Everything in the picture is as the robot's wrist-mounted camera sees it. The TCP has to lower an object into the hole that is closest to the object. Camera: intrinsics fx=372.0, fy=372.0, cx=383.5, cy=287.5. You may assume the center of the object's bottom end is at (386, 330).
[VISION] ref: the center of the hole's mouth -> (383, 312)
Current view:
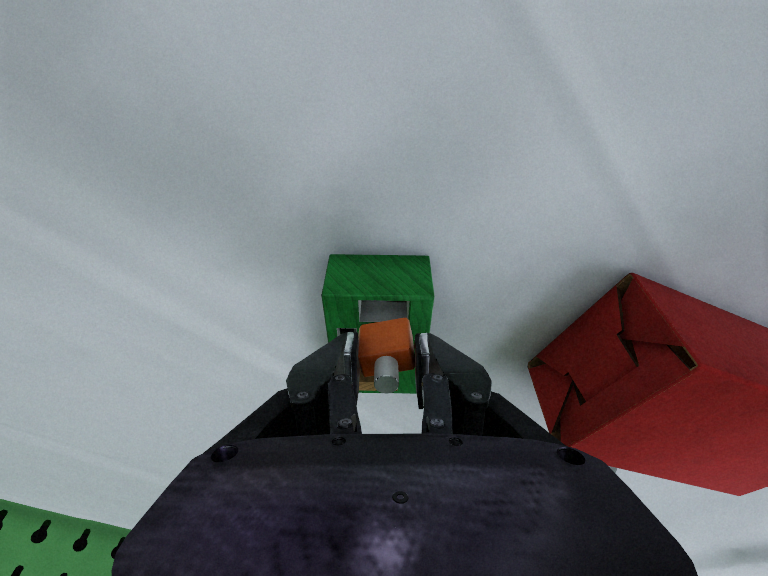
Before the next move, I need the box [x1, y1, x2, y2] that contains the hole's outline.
[357, 300, 410, 323]

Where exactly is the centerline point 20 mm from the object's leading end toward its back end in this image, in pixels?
(386, 358)

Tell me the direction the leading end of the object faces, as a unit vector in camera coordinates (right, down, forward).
[0.00, -0.50, 0.87]

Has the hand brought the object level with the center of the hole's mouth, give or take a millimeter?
no

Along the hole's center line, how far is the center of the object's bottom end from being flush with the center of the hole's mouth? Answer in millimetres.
16 mm

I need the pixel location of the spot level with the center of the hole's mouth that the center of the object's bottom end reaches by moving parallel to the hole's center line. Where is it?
(386, 307)

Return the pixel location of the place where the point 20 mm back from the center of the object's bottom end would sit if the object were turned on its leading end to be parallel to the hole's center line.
(385, 364)

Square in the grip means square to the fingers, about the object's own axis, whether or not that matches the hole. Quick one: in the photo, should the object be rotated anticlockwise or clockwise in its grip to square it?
It should be rotated clockwise in its grip.

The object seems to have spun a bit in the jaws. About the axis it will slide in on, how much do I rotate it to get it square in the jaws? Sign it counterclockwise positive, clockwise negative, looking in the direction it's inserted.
-12°

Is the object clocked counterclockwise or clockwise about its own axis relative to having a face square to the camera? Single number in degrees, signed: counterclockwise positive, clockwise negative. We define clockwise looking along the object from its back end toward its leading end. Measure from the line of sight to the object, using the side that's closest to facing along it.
+11

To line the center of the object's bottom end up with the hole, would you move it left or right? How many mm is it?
1 mm left

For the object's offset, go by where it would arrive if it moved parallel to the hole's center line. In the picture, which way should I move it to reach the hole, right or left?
left

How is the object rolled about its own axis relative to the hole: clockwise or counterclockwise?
counterclockwise

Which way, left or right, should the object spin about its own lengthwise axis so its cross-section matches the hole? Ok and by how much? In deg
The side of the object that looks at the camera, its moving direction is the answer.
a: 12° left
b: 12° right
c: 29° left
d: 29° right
b

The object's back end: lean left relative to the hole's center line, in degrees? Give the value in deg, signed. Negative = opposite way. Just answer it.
-1

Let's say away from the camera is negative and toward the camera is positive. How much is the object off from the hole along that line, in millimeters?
+4 mm

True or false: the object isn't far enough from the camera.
True

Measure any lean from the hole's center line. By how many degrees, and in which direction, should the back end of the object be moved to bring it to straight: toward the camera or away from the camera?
12°, away from the camera

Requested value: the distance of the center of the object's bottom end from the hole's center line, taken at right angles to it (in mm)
4
